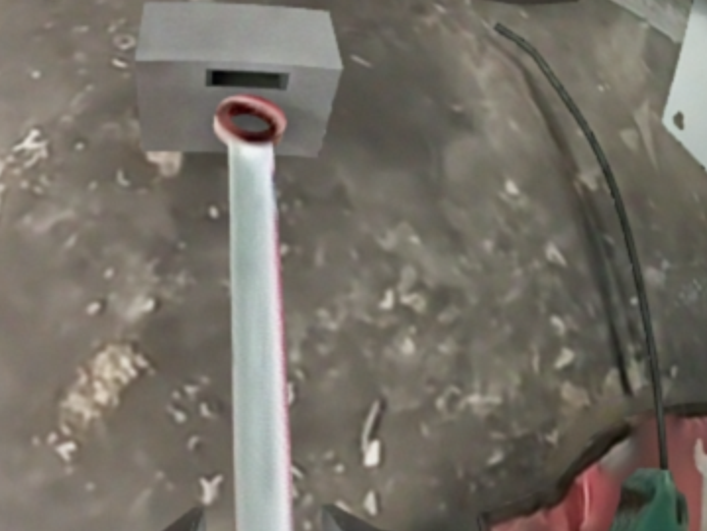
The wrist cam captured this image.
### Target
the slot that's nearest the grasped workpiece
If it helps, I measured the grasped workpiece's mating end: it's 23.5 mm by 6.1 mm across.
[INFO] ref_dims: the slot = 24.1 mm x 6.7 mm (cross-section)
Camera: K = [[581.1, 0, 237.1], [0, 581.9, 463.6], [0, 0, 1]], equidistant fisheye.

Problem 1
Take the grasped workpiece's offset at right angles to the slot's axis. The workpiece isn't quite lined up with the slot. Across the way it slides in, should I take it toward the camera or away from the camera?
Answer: toward

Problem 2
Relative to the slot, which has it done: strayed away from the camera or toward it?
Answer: away
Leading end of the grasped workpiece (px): (248, 101)
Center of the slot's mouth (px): (247, 79)
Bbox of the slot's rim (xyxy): [211, 70, 283, 88]
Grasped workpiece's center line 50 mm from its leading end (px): (254, 207)
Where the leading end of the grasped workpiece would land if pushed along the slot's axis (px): (247, 91)
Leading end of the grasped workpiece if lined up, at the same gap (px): (247, 88)
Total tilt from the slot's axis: 0.4°
